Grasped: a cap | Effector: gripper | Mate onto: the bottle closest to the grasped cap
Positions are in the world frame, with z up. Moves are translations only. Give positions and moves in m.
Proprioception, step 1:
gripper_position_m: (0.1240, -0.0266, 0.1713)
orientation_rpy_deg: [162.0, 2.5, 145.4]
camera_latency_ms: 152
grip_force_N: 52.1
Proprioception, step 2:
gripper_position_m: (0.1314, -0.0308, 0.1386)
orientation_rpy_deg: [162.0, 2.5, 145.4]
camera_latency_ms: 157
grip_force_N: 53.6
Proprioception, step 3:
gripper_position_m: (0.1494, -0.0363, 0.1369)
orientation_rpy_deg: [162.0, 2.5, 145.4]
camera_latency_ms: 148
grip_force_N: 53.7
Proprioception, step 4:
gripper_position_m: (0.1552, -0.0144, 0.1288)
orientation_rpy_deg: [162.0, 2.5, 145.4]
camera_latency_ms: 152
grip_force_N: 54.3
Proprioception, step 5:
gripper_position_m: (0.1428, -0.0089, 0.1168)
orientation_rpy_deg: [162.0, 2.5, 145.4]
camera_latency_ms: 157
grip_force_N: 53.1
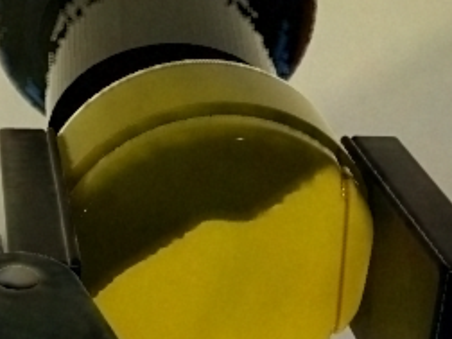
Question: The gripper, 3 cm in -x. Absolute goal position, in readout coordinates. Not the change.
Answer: (0.1128, -0.0089, 0.1168)
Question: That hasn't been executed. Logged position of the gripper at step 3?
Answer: (0.1494, -0.0363, 0.1369)
